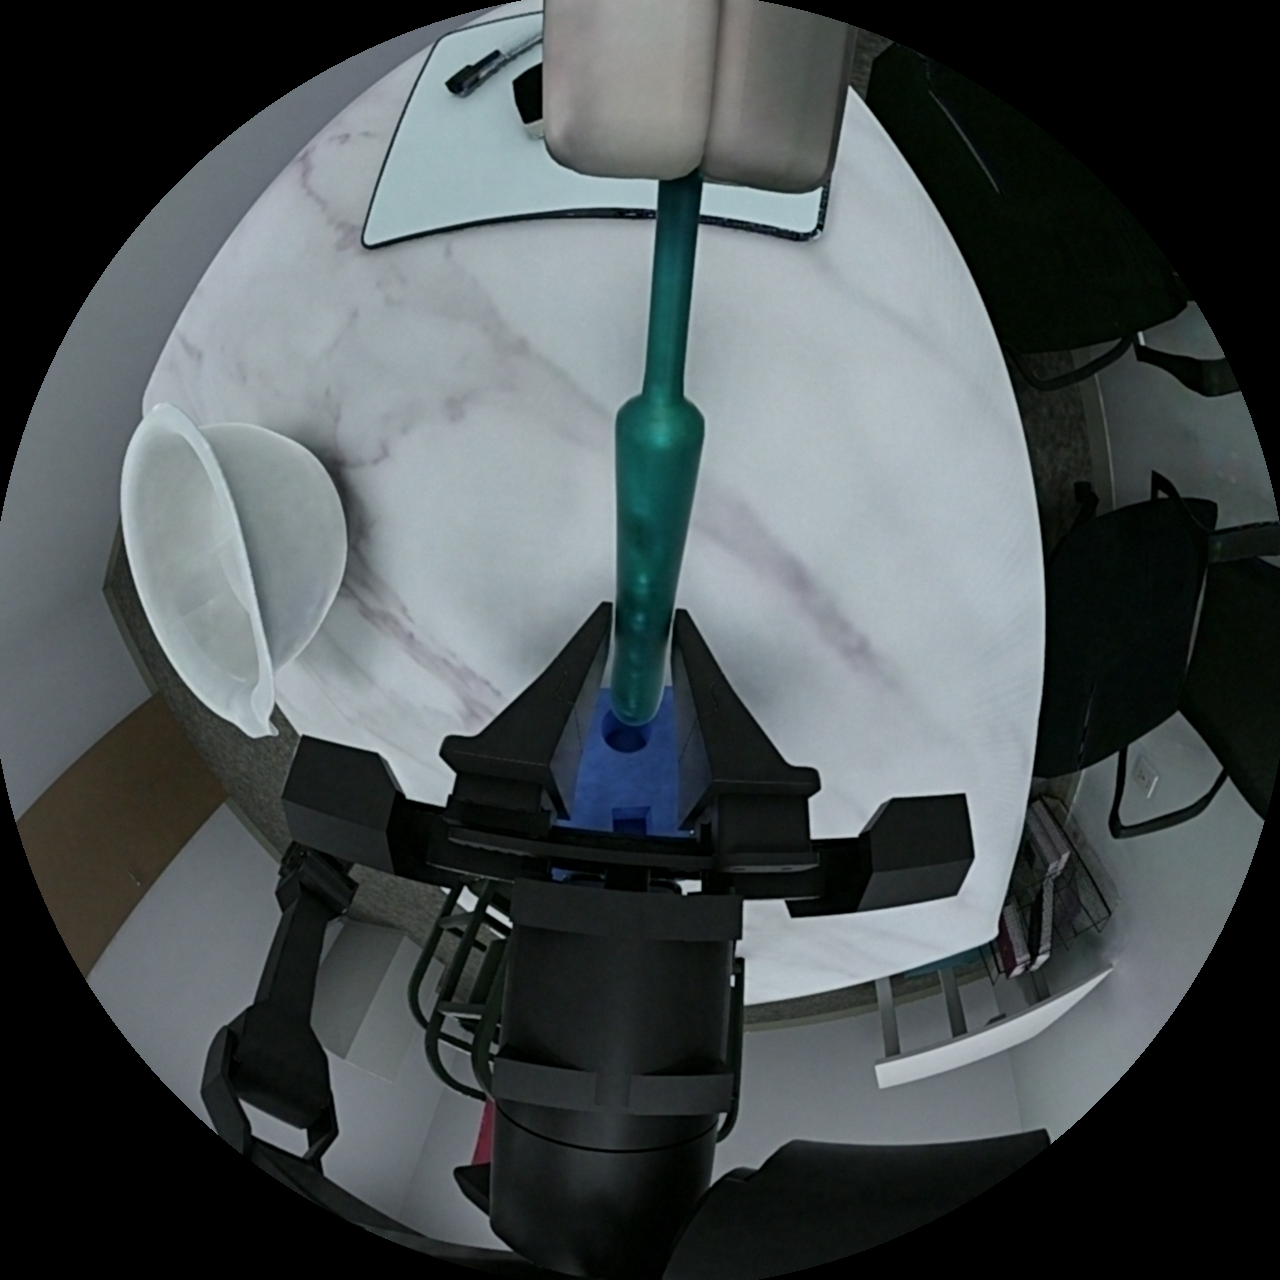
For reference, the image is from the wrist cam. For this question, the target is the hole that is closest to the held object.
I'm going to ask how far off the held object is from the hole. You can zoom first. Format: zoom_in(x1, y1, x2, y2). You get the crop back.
zoom_in(540, 540, 760, 760)
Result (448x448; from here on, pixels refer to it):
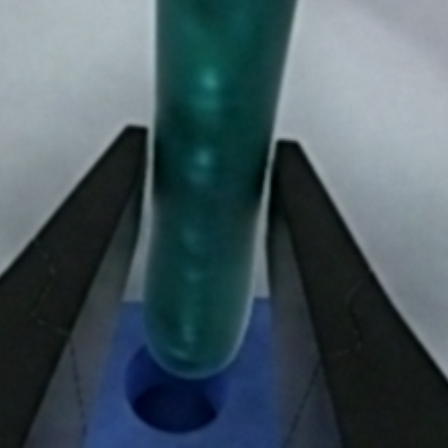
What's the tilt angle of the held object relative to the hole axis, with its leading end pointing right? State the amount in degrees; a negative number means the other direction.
1
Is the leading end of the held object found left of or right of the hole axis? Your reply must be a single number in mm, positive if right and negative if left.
2.6
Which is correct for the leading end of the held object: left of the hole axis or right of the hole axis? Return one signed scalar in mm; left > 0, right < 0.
-2.6
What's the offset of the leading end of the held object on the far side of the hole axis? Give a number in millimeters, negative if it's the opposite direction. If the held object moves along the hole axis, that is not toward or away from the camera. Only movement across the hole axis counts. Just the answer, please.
3.5
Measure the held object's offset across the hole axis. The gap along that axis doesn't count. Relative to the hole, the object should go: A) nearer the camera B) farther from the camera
A
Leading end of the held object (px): [192, 337]
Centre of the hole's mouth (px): [176, 383]
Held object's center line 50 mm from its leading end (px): [202, 230]
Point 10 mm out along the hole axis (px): [178, 368]
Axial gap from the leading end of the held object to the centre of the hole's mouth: 22.0 mm
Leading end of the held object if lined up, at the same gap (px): [180, 349]
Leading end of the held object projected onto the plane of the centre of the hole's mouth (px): [188, 372]
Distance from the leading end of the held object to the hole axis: 4.3 mm
